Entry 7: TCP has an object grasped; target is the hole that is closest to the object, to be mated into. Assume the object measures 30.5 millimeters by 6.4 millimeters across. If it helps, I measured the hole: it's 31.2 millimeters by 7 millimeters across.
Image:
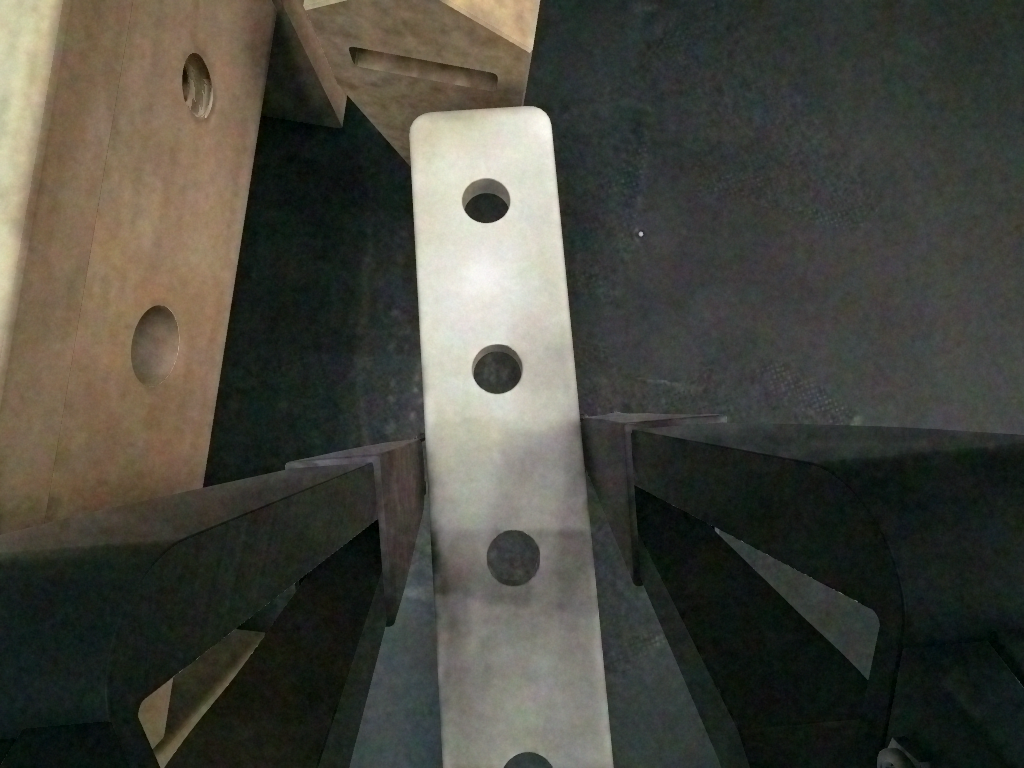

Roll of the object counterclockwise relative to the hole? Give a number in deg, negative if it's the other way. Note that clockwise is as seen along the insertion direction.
3

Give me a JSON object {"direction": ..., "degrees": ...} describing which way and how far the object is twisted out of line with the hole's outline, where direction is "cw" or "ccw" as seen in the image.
{"direction": "ccw", "degrees": 3}

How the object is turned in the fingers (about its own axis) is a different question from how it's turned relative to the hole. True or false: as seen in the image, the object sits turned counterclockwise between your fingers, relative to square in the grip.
False

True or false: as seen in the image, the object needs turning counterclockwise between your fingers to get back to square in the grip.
True

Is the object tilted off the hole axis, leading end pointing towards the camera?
no

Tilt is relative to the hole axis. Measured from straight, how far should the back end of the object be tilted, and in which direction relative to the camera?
10°, away from the camera

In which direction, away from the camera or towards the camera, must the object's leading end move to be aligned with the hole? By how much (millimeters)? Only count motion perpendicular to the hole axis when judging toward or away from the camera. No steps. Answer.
1.7 mm towards

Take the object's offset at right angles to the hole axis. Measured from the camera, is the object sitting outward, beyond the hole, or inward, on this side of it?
Outward
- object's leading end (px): (480, 115)
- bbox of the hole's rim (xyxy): [347, 45, 498, 92]
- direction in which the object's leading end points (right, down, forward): [-0.08, -0.98, 0.17]
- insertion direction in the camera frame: [0.15, -0.99, 0.04]
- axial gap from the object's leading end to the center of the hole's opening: 5.9 mm
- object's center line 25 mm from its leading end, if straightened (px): (462, 227)
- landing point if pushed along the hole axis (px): (484, 89)
